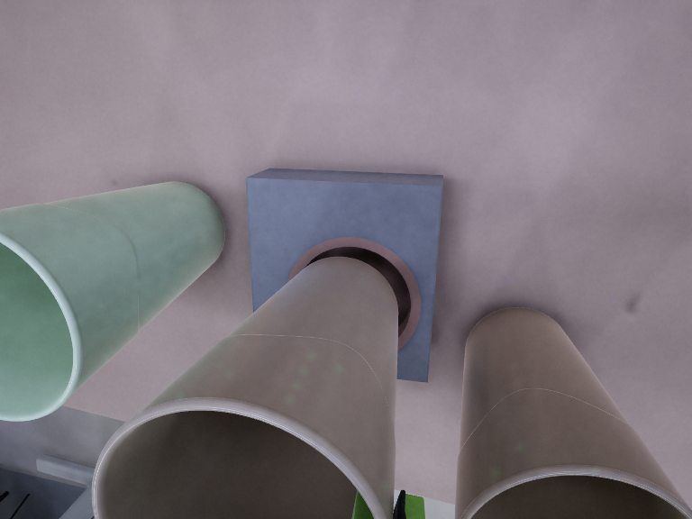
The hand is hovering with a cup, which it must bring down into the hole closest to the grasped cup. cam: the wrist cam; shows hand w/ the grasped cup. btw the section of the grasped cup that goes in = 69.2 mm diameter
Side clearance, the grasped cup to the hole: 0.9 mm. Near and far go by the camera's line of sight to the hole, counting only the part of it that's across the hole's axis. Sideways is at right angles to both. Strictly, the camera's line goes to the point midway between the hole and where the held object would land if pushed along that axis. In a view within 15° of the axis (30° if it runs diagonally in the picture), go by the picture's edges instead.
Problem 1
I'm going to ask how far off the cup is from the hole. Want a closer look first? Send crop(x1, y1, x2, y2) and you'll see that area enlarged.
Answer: crop(150, 159, 510, 519)
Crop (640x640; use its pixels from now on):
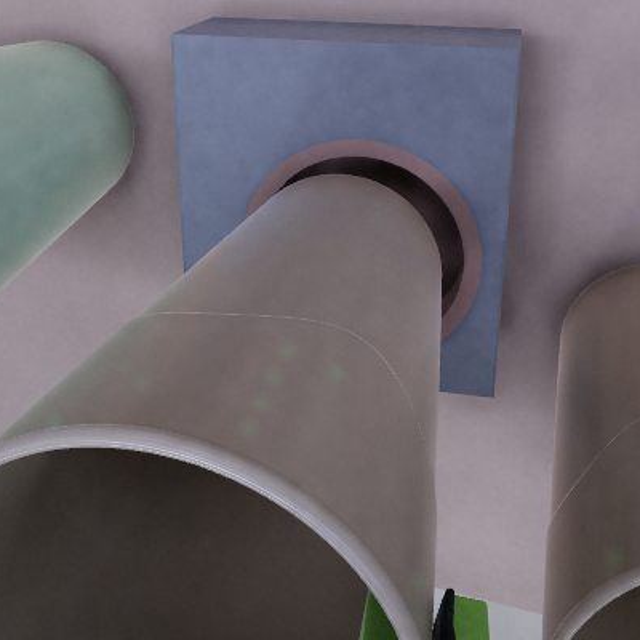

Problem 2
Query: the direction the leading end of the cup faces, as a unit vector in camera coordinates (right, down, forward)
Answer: [0.19, -0.31, 0.93]

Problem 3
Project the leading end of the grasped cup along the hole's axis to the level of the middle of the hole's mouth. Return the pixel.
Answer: (346,260)

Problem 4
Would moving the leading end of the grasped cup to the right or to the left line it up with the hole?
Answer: Right

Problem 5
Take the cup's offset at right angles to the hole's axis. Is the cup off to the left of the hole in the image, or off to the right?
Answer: It's off to the left.

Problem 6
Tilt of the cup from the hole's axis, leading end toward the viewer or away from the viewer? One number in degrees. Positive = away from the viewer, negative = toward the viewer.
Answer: 0

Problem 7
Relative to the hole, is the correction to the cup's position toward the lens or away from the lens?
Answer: Toward the lens

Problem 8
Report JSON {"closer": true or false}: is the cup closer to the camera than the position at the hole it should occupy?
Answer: {"closer": false}

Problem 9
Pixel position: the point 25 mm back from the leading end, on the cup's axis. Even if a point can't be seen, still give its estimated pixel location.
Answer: (327,299)

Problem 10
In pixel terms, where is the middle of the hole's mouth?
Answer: (358,256)

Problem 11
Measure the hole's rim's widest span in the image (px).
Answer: 209

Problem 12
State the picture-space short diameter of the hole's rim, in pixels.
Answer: 187

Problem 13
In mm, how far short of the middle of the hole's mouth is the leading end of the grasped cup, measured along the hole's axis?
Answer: 5 mm

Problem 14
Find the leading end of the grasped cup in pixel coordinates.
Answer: (342,266)

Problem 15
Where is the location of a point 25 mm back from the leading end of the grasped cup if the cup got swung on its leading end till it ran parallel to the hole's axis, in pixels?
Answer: (326,300)
